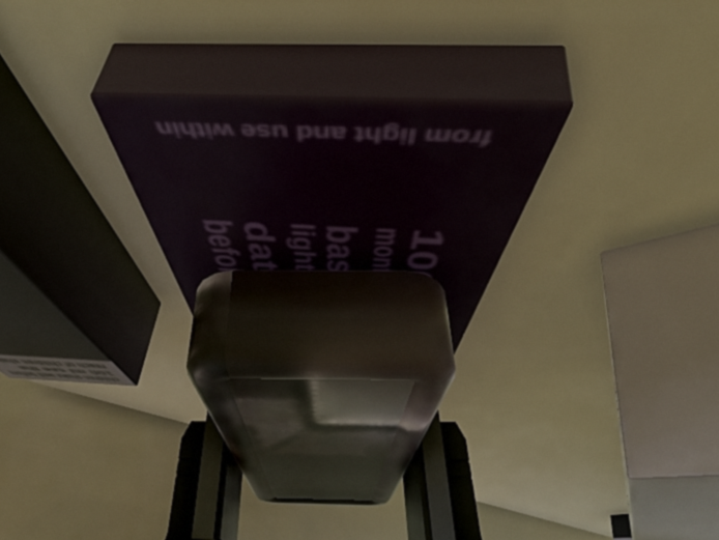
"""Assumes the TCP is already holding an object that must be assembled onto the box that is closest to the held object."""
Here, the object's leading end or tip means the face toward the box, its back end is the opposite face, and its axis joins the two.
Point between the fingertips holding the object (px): [322, 427]
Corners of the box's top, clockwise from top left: [73, 90], [580, 101], [409, 451], [248, 435]
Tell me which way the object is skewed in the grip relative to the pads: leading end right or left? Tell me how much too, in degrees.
Right, 1°
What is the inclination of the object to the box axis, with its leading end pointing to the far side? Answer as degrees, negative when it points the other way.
2
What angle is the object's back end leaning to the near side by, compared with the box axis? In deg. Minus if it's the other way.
2
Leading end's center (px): [322, 389]
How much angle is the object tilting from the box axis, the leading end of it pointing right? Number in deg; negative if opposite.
-5
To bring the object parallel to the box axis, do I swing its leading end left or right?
Right
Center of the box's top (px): [323, 359]
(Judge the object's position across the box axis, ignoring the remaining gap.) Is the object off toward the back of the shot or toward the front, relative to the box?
Toward the back
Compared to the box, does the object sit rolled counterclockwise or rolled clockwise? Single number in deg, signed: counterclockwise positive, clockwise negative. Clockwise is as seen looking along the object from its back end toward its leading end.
-1
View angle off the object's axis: 64°
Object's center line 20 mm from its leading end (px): [321, 460]
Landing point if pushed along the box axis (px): [324, 371]
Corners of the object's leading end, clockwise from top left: [196, 264], [451, 264], [383, 450], [262, 448]
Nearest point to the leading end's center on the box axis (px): [321, 379]
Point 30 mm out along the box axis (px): [310, 470]
